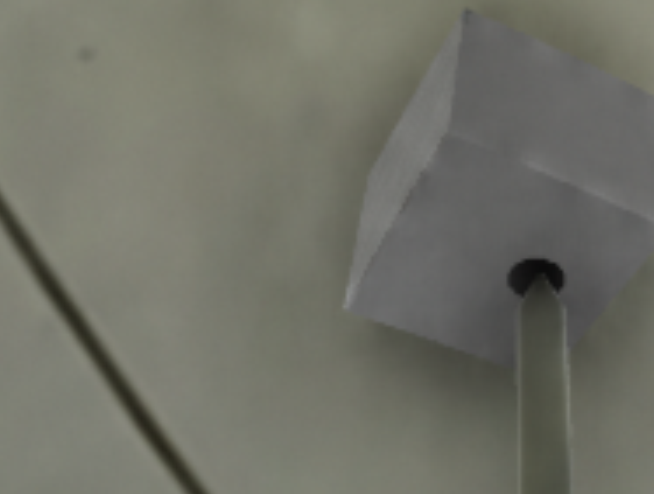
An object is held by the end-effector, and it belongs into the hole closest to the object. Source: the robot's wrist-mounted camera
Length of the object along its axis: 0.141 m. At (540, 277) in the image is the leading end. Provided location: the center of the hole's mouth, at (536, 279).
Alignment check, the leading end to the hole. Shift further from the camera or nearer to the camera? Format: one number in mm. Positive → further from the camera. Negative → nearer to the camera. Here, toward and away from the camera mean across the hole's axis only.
1.9
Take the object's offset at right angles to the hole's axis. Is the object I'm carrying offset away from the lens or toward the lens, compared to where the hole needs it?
It's offset toward the lens.
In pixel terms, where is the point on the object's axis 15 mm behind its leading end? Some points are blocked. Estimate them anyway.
(542, 374)
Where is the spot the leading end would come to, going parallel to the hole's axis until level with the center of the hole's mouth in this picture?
(540, 266)
